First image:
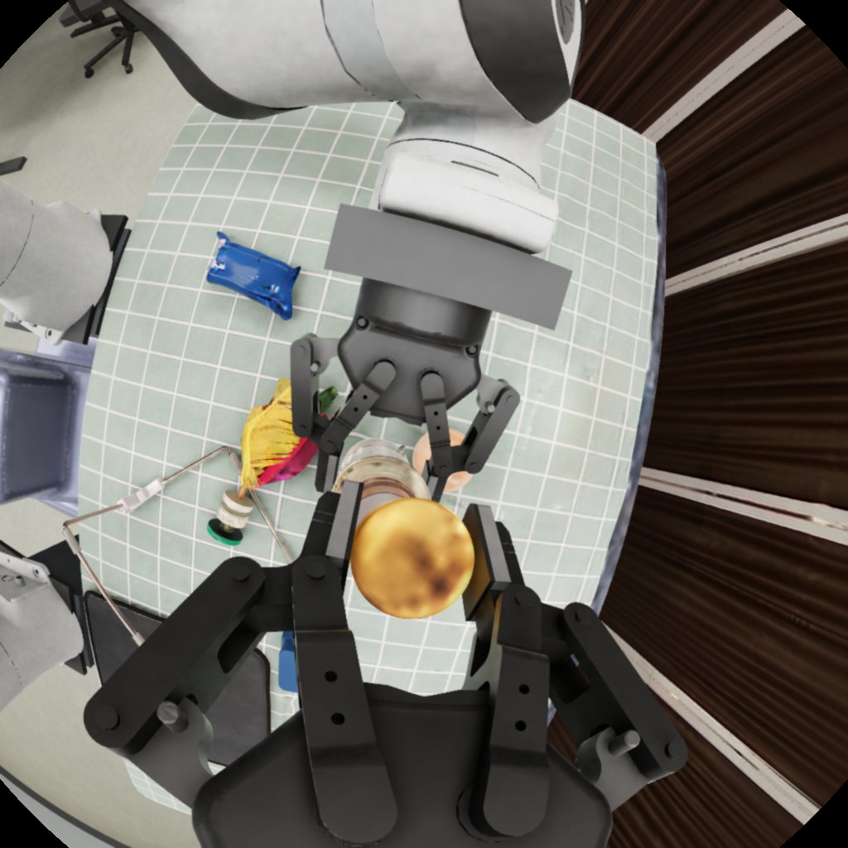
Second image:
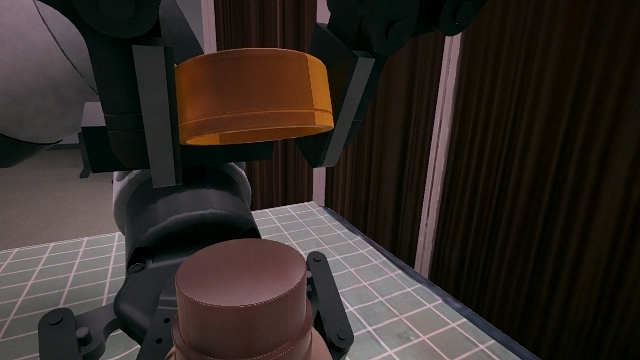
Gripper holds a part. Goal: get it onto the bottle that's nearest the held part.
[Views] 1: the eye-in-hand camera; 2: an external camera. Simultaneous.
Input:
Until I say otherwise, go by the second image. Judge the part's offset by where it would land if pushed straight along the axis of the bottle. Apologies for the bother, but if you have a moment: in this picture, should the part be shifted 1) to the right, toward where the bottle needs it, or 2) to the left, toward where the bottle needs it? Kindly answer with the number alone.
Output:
2
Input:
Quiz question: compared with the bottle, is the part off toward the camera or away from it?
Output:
Away from it
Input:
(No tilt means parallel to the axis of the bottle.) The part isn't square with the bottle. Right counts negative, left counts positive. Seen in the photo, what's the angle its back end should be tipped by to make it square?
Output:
-5°
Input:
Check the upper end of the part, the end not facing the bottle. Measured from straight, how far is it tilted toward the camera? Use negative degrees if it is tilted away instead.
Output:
-14°
